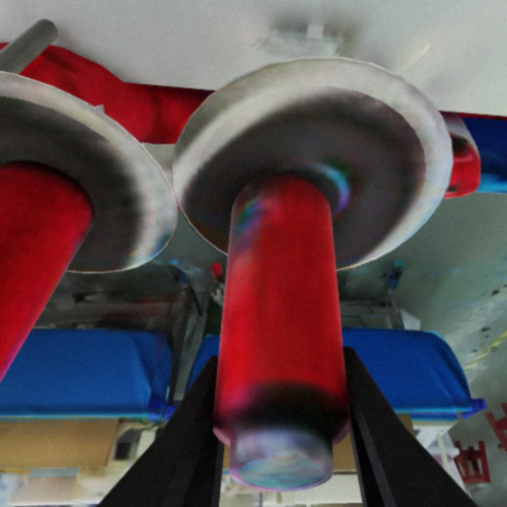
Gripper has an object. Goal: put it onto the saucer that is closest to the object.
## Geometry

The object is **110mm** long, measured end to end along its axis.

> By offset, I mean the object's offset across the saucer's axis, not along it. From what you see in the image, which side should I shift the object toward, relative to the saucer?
The right
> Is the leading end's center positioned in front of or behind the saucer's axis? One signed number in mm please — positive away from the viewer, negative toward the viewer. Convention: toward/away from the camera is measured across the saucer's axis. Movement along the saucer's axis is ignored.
5
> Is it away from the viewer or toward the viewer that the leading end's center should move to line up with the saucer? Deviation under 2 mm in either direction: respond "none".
toward
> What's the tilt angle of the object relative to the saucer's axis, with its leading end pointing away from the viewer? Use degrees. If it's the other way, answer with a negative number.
10
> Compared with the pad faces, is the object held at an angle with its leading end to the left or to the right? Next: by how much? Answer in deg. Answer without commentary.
right, 1°
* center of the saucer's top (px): x=310, y=194
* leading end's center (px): x=281, y=212
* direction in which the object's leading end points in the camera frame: [0.00, -0.60, 0.80]
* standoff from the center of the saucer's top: 7 mm
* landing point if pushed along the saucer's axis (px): x=281, y=203
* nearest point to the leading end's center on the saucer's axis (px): x=311, y=203
